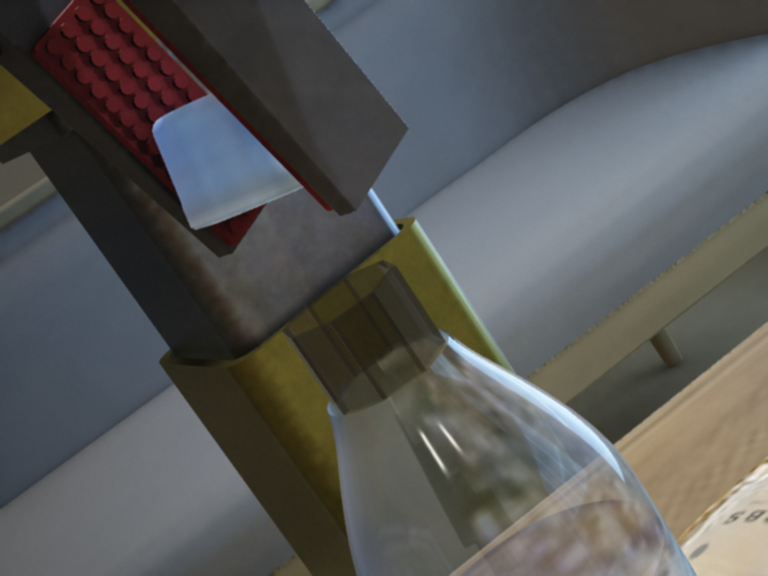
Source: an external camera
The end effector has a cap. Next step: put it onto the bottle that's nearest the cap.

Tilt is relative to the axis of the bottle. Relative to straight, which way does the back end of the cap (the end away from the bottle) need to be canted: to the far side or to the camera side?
Camera side
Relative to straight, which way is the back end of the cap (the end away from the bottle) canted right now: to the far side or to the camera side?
Far side
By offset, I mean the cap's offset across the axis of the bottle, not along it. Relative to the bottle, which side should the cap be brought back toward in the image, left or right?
Right
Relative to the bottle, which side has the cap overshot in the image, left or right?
Left
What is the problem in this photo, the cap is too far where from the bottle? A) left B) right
A
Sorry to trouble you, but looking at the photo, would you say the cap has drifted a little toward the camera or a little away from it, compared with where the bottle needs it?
away
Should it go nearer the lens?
Yes
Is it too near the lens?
No
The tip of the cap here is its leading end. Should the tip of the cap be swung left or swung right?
It should be swung right.
